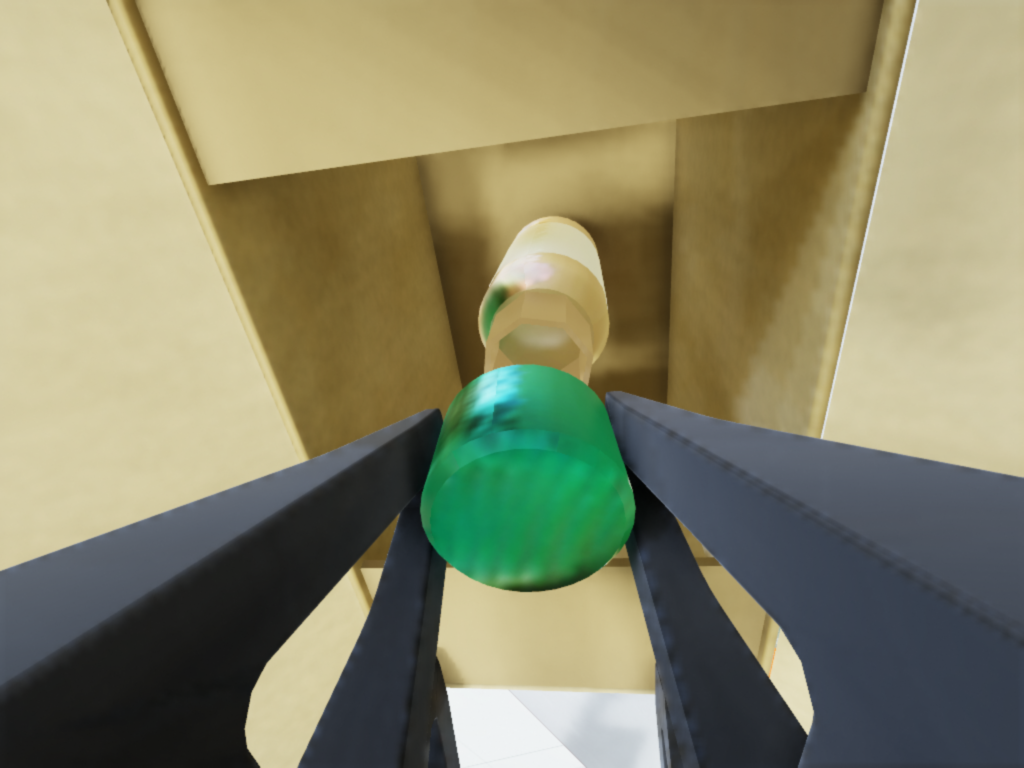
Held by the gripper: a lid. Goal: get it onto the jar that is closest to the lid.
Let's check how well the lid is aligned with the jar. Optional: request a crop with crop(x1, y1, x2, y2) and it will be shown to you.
crop(330, 240, 680, 590)
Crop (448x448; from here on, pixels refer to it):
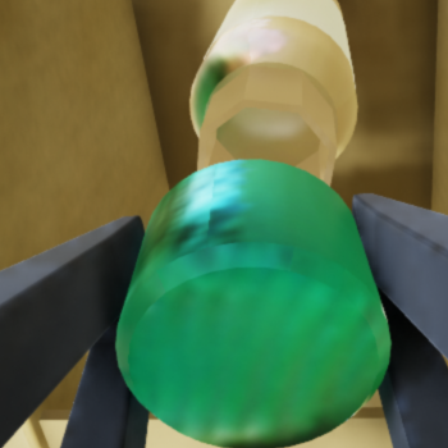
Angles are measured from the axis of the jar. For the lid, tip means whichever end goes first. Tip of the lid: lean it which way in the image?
Right
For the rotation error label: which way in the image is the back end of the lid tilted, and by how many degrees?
Right, 5.2°
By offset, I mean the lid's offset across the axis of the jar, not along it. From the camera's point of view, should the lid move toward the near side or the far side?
Toward the near side.
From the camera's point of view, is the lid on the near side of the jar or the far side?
The far side.
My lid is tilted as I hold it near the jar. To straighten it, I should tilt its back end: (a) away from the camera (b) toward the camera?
a
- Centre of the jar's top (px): [264, 165]
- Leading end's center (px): [252, 255]
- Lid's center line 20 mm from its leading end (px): [256, 349]
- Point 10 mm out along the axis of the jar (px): [261, 192]
